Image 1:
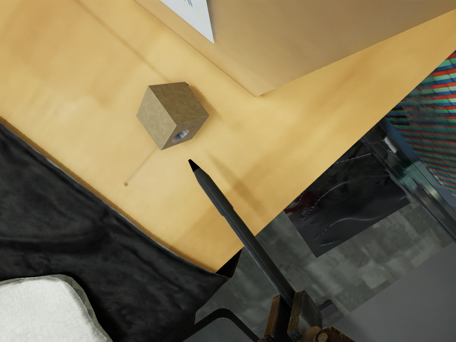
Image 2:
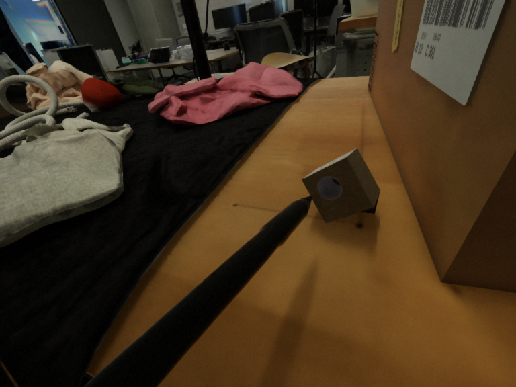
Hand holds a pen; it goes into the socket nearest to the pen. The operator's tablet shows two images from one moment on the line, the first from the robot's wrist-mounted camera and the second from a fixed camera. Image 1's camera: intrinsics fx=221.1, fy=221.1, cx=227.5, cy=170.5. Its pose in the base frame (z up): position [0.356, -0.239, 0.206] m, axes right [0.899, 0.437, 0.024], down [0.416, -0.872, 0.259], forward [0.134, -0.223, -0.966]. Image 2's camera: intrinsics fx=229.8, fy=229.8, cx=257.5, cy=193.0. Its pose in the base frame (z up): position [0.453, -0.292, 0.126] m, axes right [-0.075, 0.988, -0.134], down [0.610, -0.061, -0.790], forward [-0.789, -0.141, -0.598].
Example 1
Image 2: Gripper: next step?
Move the pen 5.6 mm right. Then slide it straight in.
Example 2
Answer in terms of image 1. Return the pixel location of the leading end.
(189, 159)
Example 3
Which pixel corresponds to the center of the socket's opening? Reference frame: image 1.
(180, 135)
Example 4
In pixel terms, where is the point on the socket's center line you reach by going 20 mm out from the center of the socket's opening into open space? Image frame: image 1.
(195, 157)
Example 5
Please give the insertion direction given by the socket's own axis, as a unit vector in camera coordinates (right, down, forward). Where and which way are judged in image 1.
[-0.59, -0.81, 0.08]
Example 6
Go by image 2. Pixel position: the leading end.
(310, 197)
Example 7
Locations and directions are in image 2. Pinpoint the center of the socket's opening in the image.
(329, 188)
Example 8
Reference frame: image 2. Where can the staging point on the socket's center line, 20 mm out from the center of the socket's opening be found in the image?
(319, 198)
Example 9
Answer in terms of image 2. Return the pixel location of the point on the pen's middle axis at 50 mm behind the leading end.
(267, 240)
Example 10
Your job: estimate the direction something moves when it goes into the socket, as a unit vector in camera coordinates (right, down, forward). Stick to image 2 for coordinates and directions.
[0.53, -0.31, 0.79]
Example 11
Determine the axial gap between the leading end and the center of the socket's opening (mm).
18.2 mm
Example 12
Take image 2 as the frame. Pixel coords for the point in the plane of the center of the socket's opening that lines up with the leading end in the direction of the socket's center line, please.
(320, 188)
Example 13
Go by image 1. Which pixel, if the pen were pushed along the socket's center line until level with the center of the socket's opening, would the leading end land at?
(175, 140)
